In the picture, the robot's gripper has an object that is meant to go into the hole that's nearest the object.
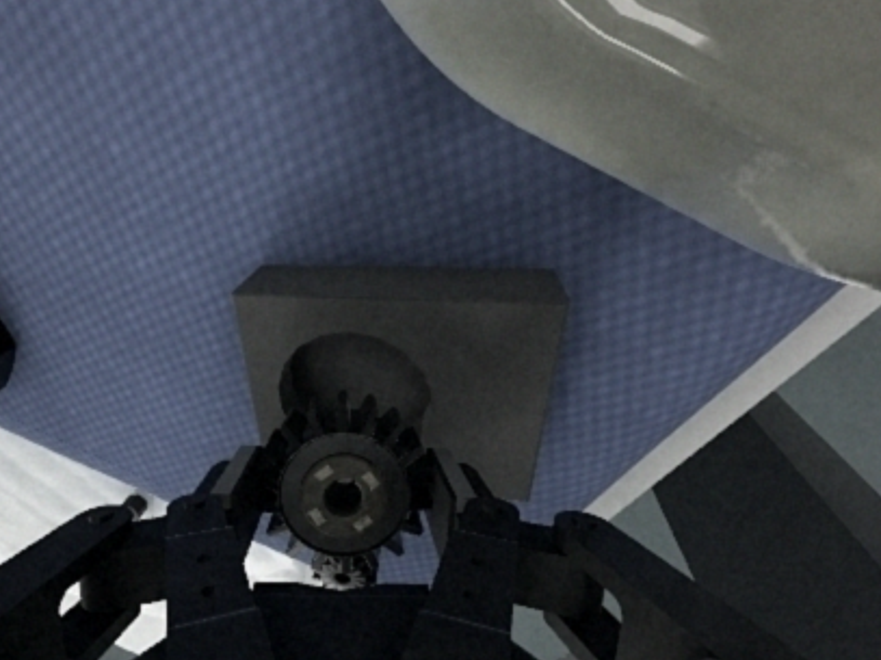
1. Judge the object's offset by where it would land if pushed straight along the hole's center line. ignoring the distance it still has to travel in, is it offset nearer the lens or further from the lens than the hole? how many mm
further from the lens, 13.3 mm

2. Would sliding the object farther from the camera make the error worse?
Yes

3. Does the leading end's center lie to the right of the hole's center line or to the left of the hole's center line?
Right

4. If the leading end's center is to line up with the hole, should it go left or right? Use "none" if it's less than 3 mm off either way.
Left

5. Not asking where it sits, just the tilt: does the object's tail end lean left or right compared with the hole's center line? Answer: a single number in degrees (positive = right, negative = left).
5.0

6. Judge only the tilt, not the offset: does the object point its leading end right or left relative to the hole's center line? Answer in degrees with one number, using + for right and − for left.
-5.0

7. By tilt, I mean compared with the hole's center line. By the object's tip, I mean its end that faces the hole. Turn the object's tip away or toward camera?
toward

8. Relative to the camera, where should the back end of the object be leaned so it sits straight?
Away from the camera

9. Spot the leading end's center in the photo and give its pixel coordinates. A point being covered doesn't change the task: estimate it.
(344,468)

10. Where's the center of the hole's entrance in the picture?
(353,402)

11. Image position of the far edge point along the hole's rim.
(336,457)

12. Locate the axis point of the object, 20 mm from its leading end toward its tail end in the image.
(343,494)

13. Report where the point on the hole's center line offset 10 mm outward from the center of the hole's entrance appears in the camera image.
(347,419)

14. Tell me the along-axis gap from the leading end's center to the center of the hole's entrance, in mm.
17.7 mm

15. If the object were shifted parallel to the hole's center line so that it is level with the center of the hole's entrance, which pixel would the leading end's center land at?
(354,434)
